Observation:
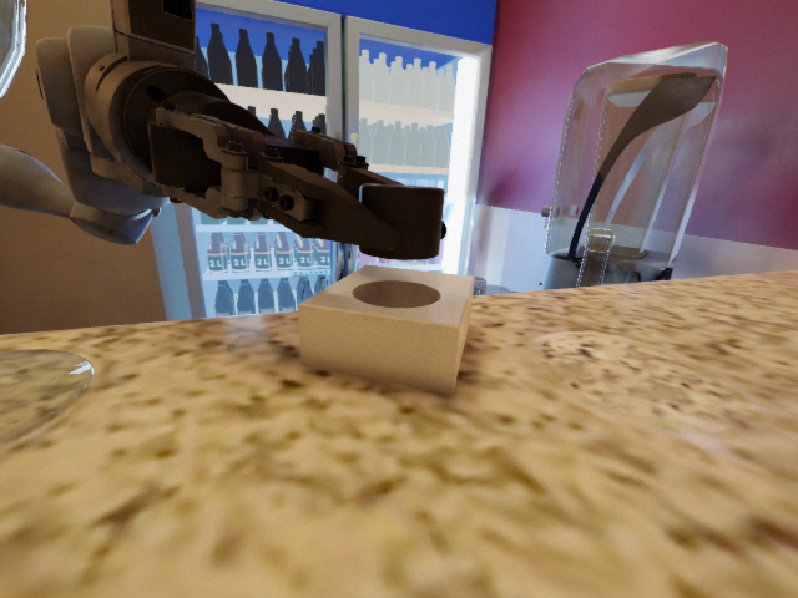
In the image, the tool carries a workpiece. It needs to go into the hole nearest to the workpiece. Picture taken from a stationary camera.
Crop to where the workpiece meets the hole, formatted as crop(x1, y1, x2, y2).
crop(290, 160, 510, 380)
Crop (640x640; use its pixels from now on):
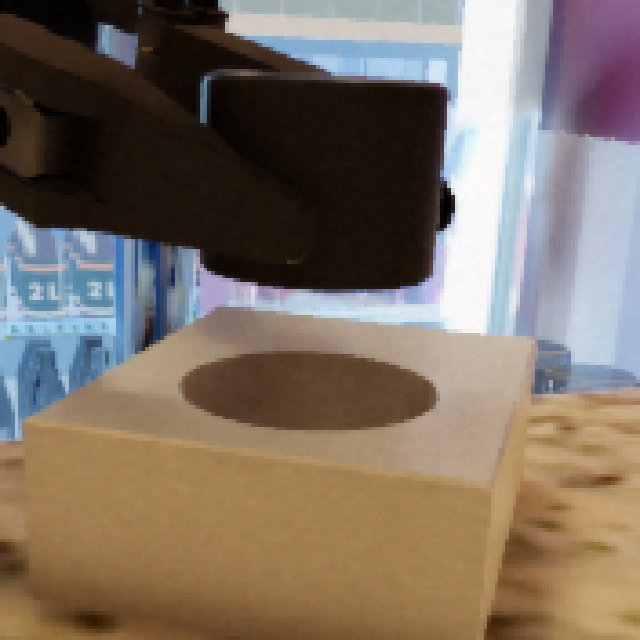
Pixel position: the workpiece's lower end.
[316, 265]
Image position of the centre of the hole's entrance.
[309, 386]
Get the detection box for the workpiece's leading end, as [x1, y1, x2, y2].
[200, 242, 432, 292]
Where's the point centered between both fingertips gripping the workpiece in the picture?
[390, 216]
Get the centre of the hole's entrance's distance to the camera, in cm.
14.1 cm
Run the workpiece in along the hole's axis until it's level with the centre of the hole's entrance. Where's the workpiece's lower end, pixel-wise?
[311, 385]
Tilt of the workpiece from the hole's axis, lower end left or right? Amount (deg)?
1° left
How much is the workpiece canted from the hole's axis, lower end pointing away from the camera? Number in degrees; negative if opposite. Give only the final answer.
1
